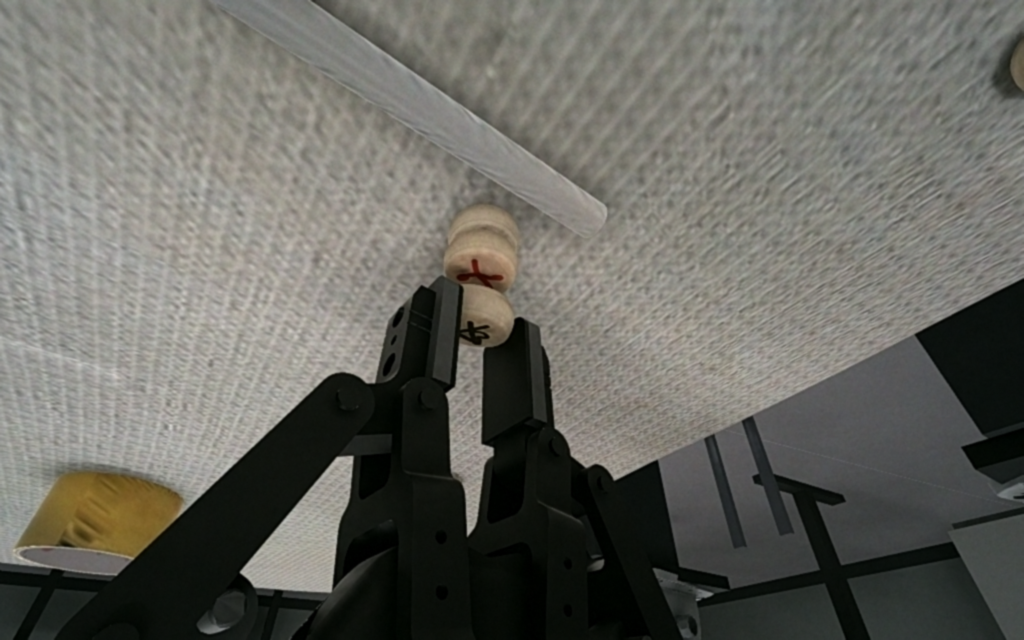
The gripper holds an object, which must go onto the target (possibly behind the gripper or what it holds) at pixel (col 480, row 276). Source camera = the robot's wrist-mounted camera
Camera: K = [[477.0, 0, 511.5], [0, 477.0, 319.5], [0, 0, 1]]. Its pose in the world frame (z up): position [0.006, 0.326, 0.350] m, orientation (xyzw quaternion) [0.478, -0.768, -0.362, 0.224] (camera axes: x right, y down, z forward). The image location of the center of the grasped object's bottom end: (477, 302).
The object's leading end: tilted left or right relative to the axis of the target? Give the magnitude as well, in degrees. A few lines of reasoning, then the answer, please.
Leading end at (477, 302)
10 mm back along its center line: (472, 328)
If it were straight, that would be at (476, 326)
The difference has a component of 3.9 px left
At about 3.18 px/mm, that's 3.9 / 3.18 = 1.2 mm
Its tail end leans asin(1.2 / 10) = 7° that way, so its leading end points right
Answer: right, 7°
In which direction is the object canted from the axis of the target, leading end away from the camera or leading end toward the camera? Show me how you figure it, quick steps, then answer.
Leading end at (477, 302)
10 mm back along its center line: (472, 328)
If it were straight, that would be at (476, 326)
The difference has a component of 3.9 px away from the camera
At about 1.97 px/mm, that's 3.9 / 1.97 = 2.0 mm
Its tail end leans asin(2.0 / 10) = 12° that way, so its leading end points toward the camera
Answer: toward
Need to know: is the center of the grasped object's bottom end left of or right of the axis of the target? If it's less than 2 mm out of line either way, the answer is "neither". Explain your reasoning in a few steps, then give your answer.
Leading end at (477, 302), target at (480, 276)
Gap along the axis ≈ 8.8 mm
Pushed straight on, it lands at (479, 282)
Its miss has a component of 0.6 px left
Scale that way ≈ 2.98 px/mm
Offset = 0.6 / 2.98 = 0.2 mm
Answer: neither
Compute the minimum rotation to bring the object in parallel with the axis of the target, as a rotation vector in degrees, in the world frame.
[12, 6, 0]
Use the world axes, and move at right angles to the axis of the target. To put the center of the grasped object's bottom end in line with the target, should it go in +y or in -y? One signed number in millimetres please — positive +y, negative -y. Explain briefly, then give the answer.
Move right ≈ 0.2 mm, along [-0.53, -0.85, 0.00]
Move away from the camera ≈ -3.1 mm, along [-0.85, 0.53, 0.00]
y: 0.2 × -0.85 + -3.1 × 0.53 = -1.8 mm
Answer: -1.8
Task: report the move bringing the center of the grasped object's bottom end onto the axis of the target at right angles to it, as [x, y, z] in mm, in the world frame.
[2.5, -1.8, 0.0]
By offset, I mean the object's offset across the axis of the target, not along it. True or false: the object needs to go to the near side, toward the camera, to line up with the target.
True
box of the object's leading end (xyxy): [442, 281, 513, 320]
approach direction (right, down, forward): [0.00, -0.77, 0.64]
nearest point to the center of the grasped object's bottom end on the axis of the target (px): (478, 295)
